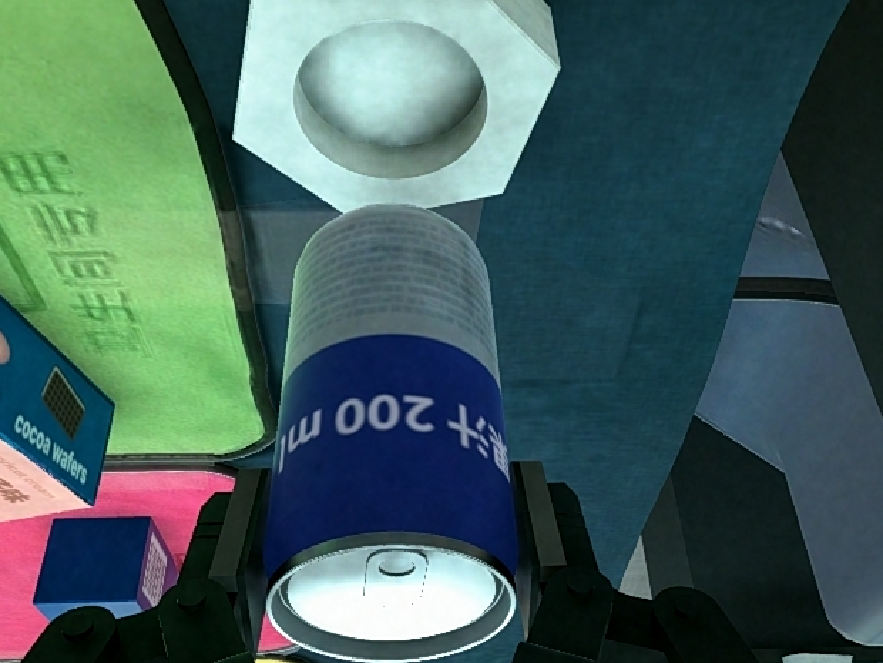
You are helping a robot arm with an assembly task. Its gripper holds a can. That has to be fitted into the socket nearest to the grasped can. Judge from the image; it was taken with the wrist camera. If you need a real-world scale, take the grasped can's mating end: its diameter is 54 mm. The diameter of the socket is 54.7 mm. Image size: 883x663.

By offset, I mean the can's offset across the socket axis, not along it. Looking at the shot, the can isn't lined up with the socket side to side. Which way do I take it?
Left
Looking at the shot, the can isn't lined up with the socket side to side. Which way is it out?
Right
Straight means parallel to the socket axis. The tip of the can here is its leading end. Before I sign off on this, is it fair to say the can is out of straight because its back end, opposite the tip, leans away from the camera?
No
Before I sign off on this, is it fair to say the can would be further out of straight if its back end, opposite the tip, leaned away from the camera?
No
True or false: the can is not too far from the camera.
False
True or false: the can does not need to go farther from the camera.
True
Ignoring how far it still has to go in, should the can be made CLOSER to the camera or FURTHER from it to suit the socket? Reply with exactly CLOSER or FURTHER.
CLOSER
